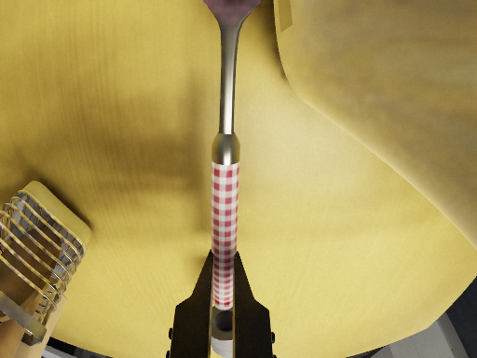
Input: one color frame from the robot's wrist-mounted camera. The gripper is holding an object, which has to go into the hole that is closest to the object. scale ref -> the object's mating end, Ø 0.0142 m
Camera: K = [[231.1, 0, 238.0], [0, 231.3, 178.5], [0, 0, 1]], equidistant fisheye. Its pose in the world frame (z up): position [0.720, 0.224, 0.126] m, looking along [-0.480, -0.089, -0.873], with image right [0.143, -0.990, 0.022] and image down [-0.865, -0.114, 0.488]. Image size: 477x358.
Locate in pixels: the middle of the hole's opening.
(226, 320)
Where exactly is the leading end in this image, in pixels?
(223, 301)
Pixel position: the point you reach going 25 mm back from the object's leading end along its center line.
(224, 279)
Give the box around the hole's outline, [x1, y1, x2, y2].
[214, 310, 238, 331]
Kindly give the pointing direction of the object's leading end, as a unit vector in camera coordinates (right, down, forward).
[-0.05, 0.87, 0.49]
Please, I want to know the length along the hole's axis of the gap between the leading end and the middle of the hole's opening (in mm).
22.8
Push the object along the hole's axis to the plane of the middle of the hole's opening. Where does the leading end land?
(226, 317)
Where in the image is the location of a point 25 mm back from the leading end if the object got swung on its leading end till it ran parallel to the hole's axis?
(220, 279)
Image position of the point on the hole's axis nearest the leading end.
(224, 305)
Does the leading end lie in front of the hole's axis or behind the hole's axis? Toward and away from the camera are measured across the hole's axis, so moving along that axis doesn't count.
behind
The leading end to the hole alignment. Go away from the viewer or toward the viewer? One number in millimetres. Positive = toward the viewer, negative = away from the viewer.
3.0
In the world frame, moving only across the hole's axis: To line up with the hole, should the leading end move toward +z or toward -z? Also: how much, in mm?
3.0 mm +z
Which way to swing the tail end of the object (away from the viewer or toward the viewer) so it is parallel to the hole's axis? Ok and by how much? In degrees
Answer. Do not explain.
1° away
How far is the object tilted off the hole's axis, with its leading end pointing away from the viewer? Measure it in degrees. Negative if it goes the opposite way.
1
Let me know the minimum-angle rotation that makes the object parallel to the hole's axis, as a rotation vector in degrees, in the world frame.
[0, 0, 4]
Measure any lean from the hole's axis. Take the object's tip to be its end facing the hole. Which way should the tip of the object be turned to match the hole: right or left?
Right
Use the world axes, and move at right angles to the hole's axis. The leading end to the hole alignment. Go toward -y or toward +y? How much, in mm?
0.3 mm -y
